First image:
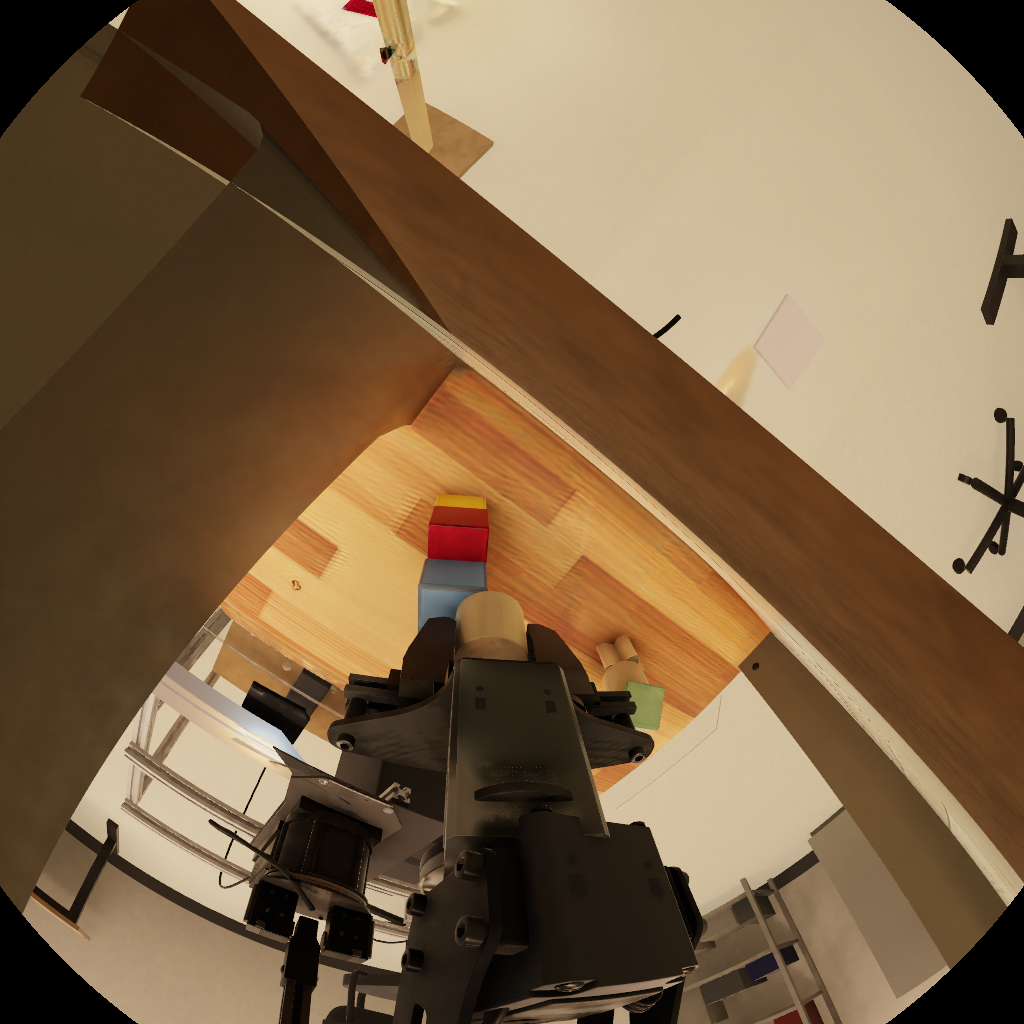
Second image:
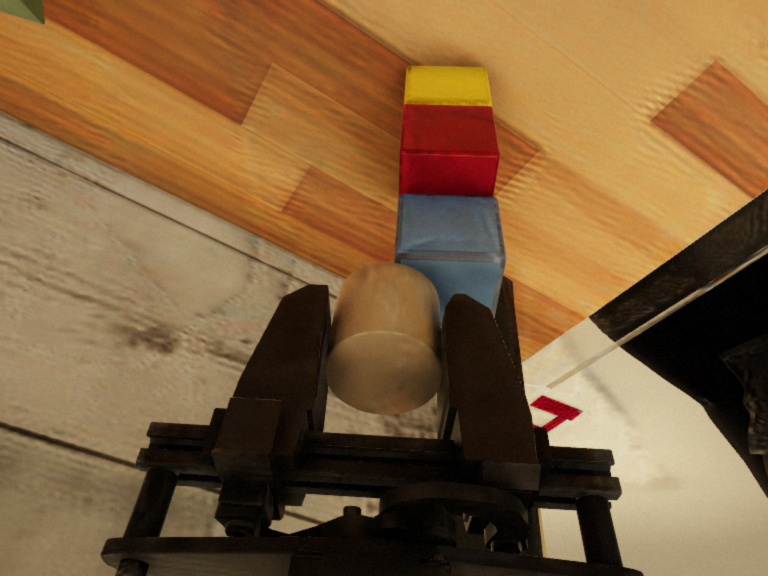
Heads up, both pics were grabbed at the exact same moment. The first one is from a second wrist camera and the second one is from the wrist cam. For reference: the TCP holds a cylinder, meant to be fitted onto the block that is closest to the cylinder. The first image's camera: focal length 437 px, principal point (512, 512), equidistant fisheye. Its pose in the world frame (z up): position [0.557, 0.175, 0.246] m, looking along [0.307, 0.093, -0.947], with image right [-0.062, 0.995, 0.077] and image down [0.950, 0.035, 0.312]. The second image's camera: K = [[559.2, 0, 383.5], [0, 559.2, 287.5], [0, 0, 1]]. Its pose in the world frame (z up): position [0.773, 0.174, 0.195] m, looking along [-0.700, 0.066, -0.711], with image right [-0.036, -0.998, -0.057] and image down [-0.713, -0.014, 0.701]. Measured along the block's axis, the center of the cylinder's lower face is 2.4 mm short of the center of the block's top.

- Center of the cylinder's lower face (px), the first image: (489, 617)
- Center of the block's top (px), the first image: (451, 616)
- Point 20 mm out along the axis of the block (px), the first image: (449, 642)
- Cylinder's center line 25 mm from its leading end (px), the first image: (490, 657)
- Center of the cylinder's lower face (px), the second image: (388, 303)
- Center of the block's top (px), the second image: (446, 294)
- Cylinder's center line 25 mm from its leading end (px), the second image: (383, 365)
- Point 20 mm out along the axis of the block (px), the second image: (448, 349)
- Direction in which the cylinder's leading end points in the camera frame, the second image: [0.05, -0.60, 0.80]
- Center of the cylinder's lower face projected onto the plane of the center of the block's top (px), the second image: (388, 297)
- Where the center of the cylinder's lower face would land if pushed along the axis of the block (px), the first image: (489, 614)
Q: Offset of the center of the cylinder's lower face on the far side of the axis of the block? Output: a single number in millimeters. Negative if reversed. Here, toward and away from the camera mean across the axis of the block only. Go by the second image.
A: 1.8
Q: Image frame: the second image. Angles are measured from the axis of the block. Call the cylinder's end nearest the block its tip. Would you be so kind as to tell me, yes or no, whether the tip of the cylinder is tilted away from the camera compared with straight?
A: Yes
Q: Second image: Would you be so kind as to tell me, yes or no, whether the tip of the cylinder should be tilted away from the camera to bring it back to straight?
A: No
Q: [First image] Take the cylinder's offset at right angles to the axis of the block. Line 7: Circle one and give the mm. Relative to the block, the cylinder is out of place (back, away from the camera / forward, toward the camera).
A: Forward, toward the camera, 1.5 mm
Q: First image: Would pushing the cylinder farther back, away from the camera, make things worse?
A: No
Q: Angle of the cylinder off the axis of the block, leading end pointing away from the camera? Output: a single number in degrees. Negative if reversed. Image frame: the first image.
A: -8
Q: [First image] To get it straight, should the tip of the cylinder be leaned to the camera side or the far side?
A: Lean it 8° to the far side.
